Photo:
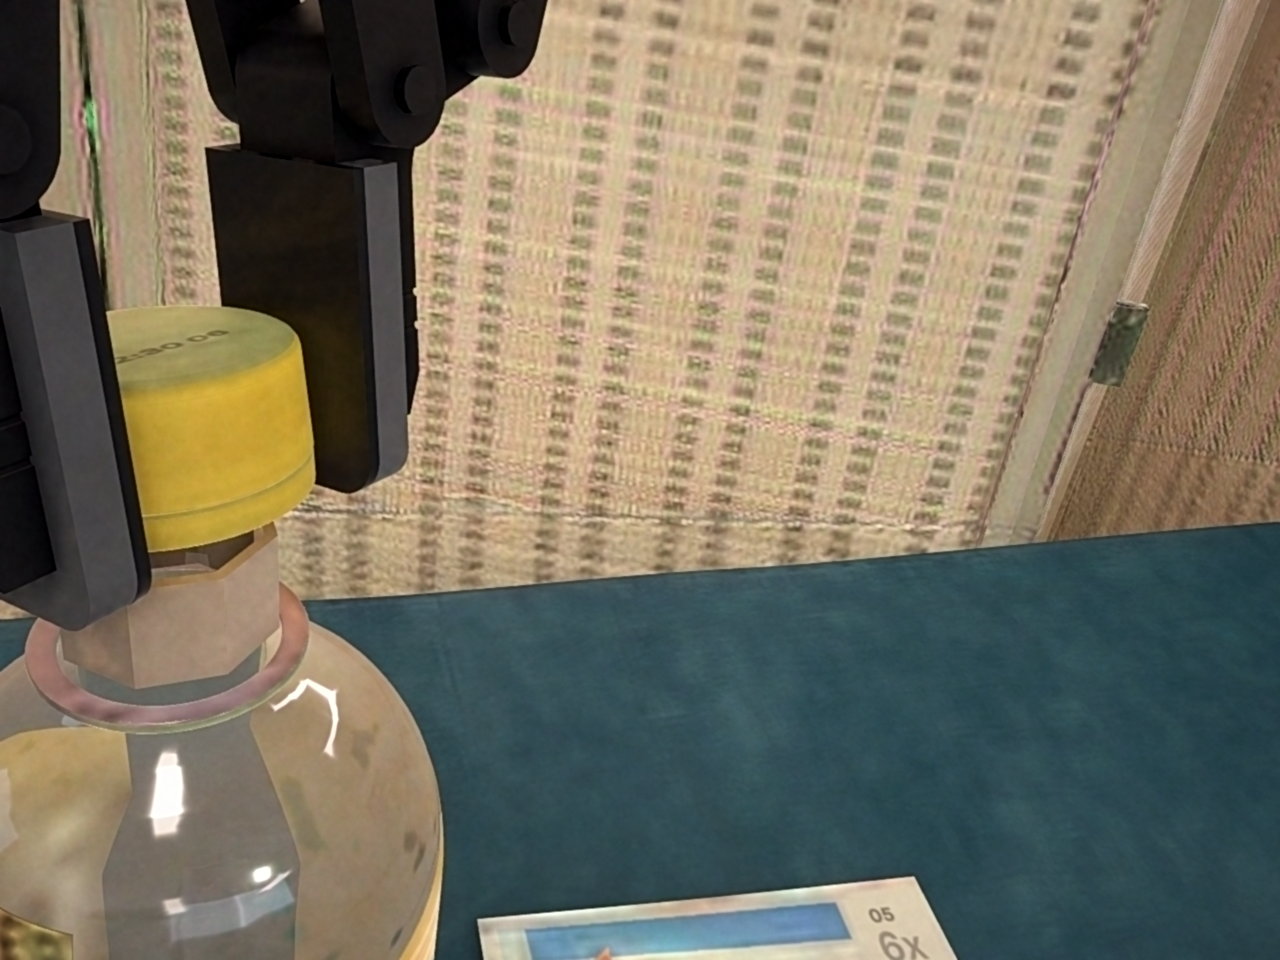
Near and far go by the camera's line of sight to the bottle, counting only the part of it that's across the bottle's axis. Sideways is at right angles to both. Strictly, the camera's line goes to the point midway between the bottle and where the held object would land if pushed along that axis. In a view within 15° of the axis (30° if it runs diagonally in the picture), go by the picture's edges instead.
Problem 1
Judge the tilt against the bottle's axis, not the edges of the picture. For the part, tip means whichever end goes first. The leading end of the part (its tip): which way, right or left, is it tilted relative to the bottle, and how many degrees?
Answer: Right, 4.2°
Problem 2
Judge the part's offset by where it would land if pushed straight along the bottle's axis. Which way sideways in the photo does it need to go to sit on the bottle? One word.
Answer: left
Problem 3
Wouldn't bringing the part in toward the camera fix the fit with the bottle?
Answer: No
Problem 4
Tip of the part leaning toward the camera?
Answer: Yes
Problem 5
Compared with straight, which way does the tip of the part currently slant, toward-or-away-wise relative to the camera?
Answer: Toward the camera
